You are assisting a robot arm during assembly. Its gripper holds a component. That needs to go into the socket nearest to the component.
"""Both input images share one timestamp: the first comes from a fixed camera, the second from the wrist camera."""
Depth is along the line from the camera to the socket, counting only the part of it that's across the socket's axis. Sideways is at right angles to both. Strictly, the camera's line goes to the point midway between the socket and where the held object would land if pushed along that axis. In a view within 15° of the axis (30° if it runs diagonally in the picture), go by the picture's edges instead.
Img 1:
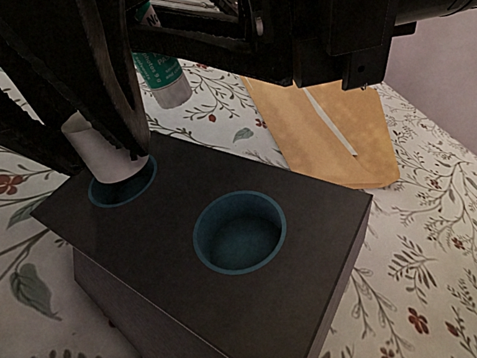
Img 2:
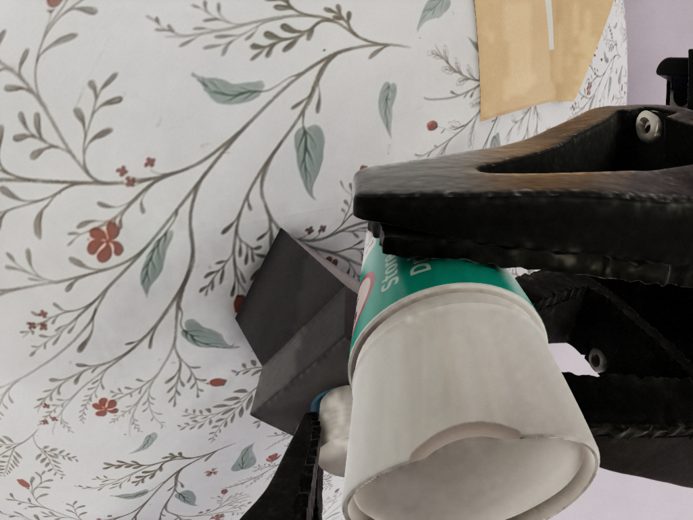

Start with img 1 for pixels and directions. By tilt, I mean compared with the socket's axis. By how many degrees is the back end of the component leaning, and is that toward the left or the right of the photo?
4°, toward the right.

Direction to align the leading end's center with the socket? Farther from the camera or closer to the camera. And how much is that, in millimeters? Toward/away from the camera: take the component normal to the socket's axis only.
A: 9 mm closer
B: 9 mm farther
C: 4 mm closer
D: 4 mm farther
C

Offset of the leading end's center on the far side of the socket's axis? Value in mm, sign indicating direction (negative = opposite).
4

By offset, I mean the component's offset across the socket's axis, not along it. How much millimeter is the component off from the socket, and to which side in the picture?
3 mm to the right

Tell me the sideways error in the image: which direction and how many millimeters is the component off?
Right, 3 mm

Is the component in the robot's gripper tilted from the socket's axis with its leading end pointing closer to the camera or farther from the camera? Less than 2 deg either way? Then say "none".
closer

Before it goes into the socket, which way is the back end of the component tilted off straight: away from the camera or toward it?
The back end is tilted 6° away from the camera.

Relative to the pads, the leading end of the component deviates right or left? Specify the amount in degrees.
right, 1 deg
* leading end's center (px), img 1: (122, 164)
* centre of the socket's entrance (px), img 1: (122, 177)
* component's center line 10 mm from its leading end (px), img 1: (108, 142)
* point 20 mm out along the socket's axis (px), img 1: (88, 135)
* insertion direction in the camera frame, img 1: [0.22, 0.64, 0.73]
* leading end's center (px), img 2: (351, 407)
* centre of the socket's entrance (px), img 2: (350, 411)
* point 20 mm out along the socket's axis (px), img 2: (349, 464)
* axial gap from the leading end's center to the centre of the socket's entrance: 2 mm
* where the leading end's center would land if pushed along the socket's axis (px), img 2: (351, 403)
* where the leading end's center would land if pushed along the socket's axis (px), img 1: (125, 168)
